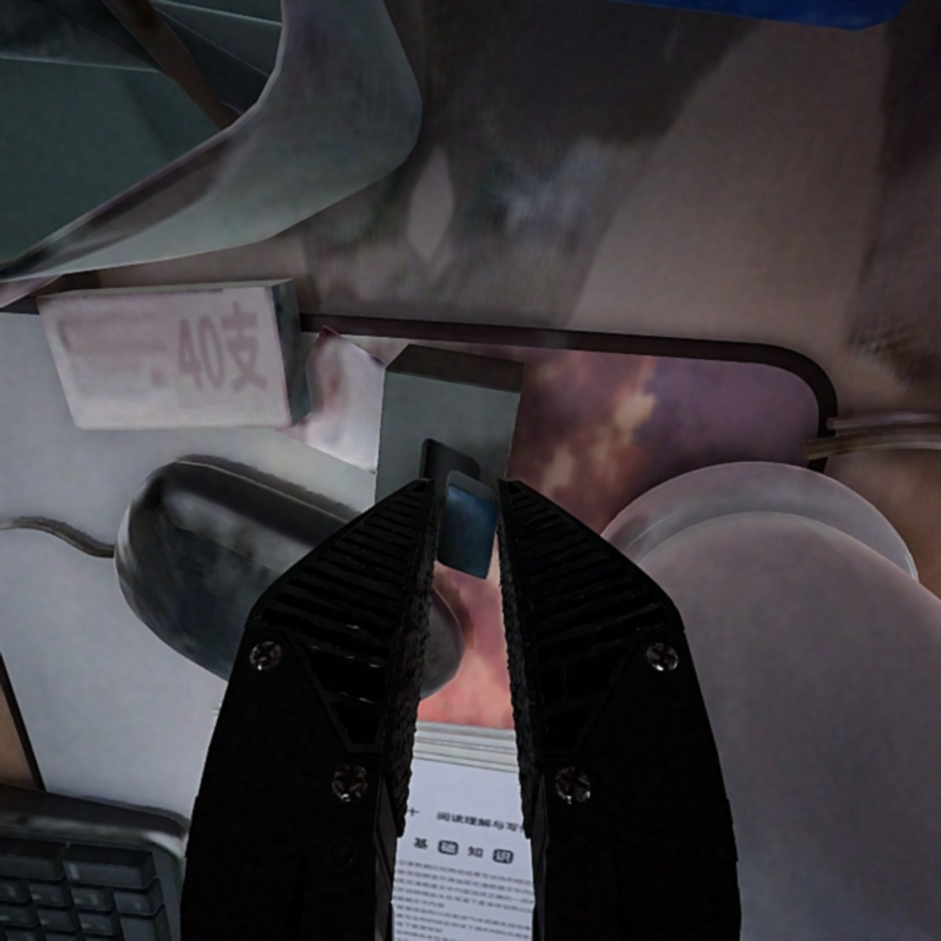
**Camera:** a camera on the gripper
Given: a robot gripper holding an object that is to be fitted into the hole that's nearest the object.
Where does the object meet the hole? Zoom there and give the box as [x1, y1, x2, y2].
[320, 350, 560, 590]
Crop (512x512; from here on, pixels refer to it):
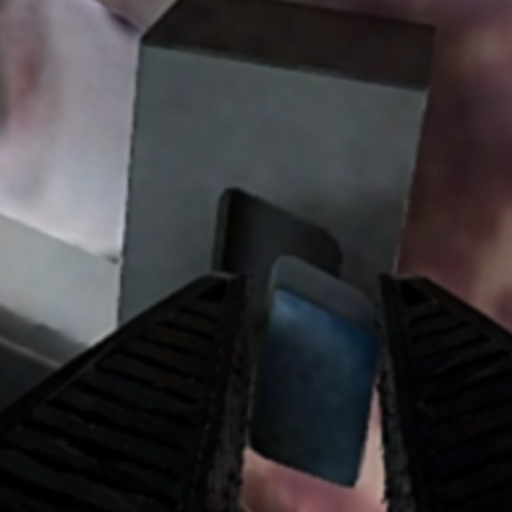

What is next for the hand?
Swing the object's rear end 3° left and 12° farther from the camera, pivoting on its leading end. Shift the object 7 mm left and 2 mm farther from the camera. Then push it straight in.

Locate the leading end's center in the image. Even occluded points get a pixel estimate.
[317, 346]

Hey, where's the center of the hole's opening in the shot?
[275, 289]

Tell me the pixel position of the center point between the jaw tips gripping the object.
[314, 296]

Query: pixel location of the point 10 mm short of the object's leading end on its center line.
[316, 374]

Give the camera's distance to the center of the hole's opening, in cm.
16.0 cm

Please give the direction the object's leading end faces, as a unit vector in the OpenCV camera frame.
[0.01, -0.23, 0.97]

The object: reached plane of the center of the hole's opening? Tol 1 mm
no

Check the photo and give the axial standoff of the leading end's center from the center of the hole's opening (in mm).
15

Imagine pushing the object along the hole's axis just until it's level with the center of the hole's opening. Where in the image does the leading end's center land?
[331, 288]

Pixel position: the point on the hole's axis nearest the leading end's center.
[255, 346]

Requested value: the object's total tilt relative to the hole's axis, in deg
12
